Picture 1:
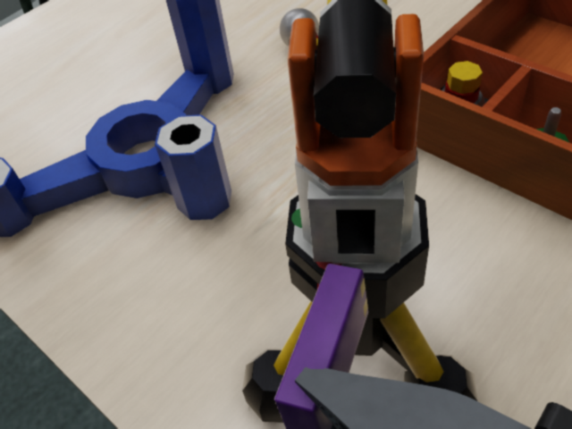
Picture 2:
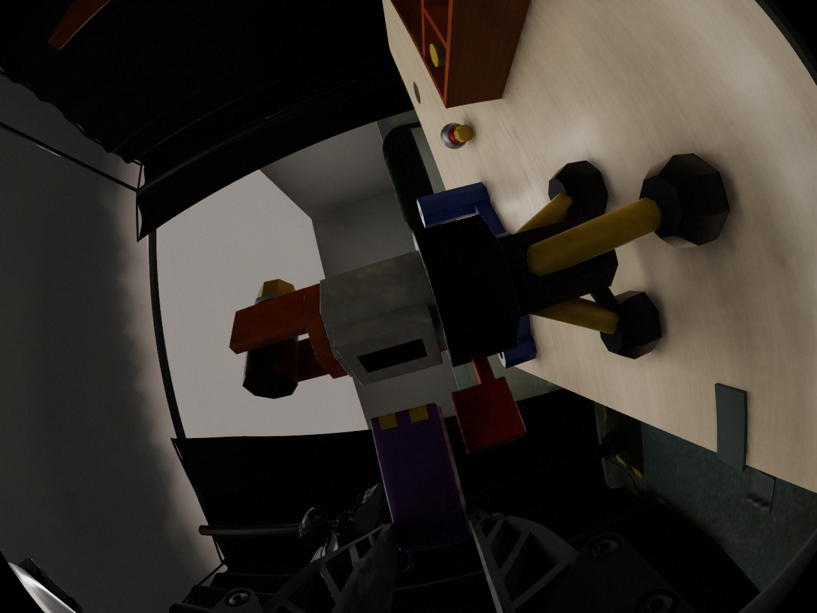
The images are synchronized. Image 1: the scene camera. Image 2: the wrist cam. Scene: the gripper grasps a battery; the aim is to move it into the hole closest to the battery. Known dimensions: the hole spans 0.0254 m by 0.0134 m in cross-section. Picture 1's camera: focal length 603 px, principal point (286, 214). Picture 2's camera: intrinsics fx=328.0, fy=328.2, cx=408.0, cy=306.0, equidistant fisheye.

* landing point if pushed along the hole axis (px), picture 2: (394, 359)
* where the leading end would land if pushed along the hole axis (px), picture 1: (350, 233)
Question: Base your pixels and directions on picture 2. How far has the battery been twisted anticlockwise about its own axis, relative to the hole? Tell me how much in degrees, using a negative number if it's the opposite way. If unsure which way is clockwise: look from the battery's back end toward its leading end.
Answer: 4.9
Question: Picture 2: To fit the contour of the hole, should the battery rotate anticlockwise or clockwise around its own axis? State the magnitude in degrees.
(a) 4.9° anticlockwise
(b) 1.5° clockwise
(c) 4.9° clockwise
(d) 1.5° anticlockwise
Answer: c
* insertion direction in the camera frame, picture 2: [-0.19, -0.73, 0.65]
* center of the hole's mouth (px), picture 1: (355, 232)
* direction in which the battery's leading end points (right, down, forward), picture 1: [0.35, -0.72, 0.60]
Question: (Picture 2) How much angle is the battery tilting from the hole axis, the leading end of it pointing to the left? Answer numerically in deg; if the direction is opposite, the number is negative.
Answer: 1.0
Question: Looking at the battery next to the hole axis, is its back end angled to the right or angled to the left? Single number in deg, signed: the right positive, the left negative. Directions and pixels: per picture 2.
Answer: 1.0
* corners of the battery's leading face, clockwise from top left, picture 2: (368, 418), (435, 401), (440, 404), (379, 420)
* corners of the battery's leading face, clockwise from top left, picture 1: (327, 261), (363, 267), (369, 311), (335, 304)
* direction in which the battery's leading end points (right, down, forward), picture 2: [-0.22, -0.88, 0.43]
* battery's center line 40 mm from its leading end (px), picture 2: (431, 520)
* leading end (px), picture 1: (349, 287)
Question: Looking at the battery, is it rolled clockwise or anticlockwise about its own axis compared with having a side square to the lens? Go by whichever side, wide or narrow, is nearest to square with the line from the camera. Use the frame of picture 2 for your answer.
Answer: anticlockwise
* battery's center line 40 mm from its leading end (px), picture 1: (310, 396)
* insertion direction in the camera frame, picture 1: [0.08, -0.76, 0.64]
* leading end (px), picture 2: (405, 411)
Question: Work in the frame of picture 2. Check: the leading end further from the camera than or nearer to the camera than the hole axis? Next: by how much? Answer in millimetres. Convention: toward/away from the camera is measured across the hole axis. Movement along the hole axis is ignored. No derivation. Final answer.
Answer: further, 1.9 mm
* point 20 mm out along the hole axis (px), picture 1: (355, 280)
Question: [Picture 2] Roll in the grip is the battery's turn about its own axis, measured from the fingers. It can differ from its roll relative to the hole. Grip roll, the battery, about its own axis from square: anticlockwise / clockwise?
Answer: anticlockwise
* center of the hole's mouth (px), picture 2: (393, 356)
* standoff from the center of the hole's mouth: 22.7 mm
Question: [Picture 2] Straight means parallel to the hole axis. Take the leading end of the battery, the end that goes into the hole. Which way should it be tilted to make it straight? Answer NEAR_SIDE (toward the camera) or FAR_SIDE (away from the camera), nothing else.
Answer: FAR_SIDE
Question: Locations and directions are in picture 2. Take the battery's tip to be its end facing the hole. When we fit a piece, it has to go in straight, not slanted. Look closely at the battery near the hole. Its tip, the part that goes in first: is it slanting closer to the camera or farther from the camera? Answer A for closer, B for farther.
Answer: A
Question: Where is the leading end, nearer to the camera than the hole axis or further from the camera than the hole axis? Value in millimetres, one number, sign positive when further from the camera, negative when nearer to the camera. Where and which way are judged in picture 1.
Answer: 0.1
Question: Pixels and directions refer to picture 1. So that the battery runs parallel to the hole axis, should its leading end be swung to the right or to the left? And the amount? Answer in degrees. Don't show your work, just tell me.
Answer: left, 15.4°
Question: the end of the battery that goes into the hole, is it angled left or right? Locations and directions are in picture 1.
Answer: right
